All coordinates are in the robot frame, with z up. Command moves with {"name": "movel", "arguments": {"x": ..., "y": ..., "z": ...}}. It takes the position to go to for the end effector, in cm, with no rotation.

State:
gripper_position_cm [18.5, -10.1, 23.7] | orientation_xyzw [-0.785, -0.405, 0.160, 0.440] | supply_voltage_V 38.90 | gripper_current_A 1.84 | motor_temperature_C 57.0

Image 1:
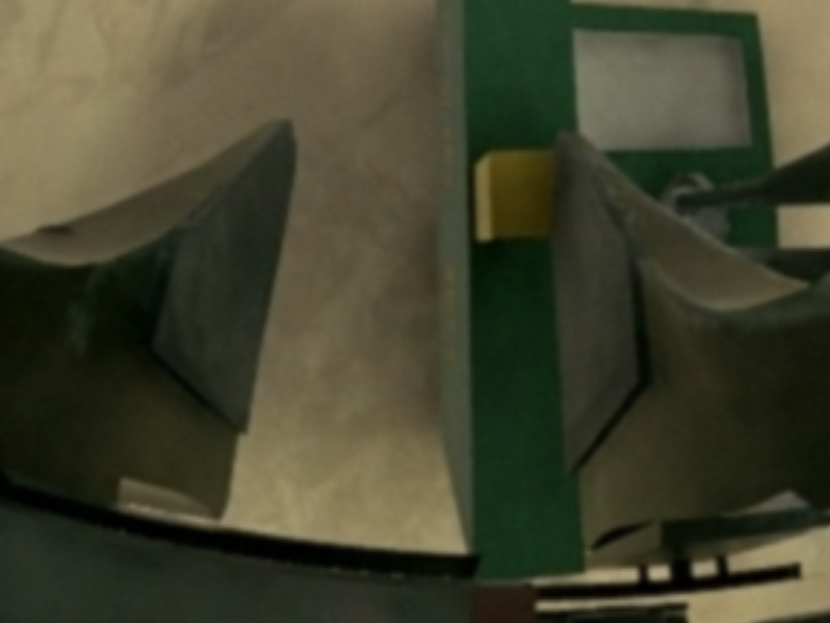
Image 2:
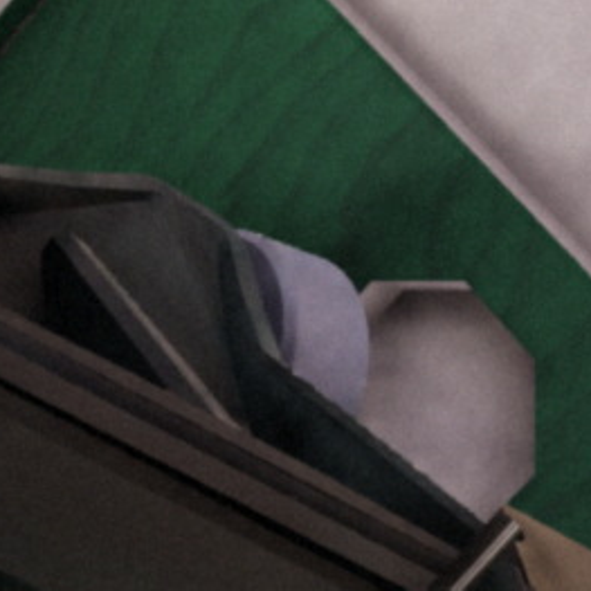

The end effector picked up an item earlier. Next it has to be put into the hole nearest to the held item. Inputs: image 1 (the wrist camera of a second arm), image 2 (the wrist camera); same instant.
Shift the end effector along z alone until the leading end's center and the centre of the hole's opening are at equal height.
{"name": "movel", "arguments": {"x": 18.5, "y": -10.1, "z": 22.5}}

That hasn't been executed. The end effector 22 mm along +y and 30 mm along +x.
{"name": "movel", "arguments": {"x": 21.5, "y": -7.9, "z": 23.7}}
